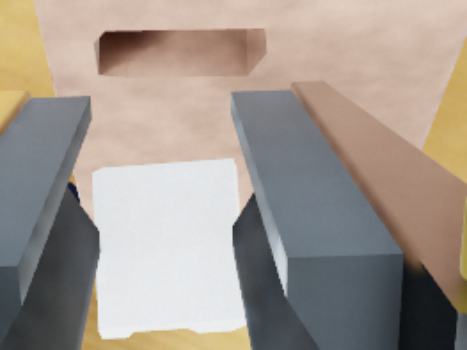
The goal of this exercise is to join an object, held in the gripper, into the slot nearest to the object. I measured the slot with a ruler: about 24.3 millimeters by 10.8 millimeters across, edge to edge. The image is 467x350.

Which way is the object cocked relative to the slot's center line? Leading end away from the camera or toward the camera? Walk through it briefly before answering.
If it were straight, the object would be seen about 60° from end-on
It's seen about 67° from end-on
Its rear end leans 67 - 60 = 7° away from the camera, so its leading end points toward the camera
So: Toward
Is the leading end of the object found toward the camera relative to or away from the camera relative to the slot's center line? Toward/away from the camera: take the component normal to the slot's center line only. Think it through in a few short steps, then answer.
Leading end at x=164, y=172, slot at x=181, y=54
Gap along the axis ≈ 18.4 mm
Pushed straight in, it lands at x=164, y=57
Its miss has a component of 3.2 px away from the camera
Scale that way ≈ 4.35 px/mm
Offset = 3.2 / 4.35 = 0.7 mm
So: Away
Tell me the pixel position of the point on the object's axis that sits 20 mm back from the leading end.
x=172, y=314
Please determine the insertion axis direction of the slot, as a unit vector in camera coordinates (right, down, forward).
[0.00, -0.95, 0.31]
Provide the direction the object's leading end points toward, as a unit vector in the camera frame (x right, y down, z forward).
[-0.06, -0.98, 0.20]
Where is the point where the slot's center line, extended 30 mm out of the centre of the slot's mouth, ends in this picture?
x=181, y=247
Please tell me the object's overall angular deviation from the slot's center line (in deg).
7 deg
